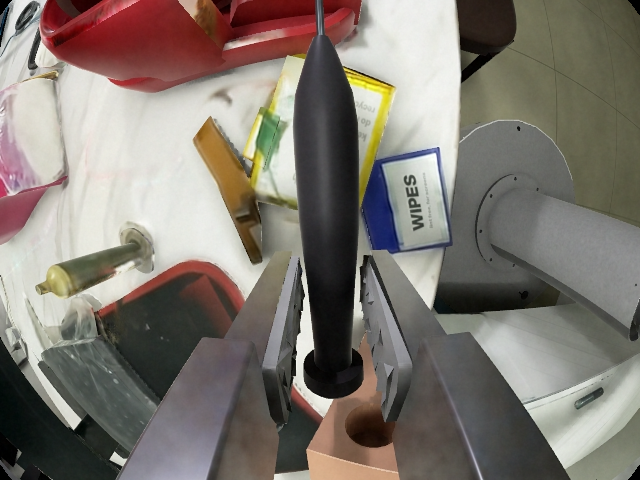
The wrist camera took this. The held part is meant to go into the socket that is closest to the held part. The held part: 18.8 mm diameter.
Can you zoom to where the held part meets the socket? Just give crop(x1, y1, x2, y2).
crop(100, 100, 480, 480)
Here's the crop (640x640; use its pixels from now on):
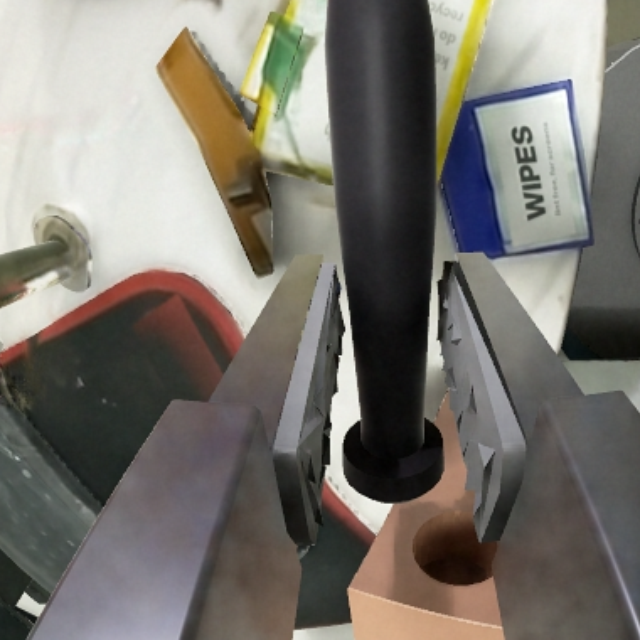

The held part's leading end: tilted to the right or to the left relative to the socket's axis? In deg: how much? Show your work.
Leading end at (393, 472)
50 mm back along its center line: (385, 214)
If it were straight, that would be at (392, 212)
The difference has a component of 5.7 px to the left
At about 7.17 px/mm, that's 5.7 / 7.17 = 0.8 mm
Its tail end leans asin(0.8 / 50) = 1° that way, so its leading end points to the right
Final answer: right, 1°

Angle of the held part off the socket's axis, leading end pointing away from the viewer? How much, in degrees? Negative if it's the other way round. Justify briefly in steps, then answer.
If it were straight, the held part would be seen about 43° from end-on
It's seen about 42° from end-on
Its tail end leans 43 - 42 = 1° toward the viewer, so its leading end points away from the viewer
Final answer: 1

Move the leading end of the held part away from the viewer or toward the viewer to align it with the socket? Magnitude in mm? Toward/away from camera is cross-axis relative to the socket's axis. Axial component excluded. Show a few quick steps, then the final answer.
Leading end at (393, 472), socket at (460, 546)
Gap along the axis ≈ 33.9 mm
Pushed straight in, it lands at (392, 563)
Its miss has a component of 21.8 px toward the viewer
Scale that way ≈ 3.24 px/mm
Offset = 21.8 / 3.24 = 6.7 mm
Final answer: away, 6.7 mm
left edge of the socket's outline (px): (412, 543)
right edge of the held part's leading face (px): (441, 475)
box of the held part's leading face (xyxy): [346, 440, 440, 508]
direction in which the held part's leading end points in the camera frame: [0.05, 0.95, 0.31]
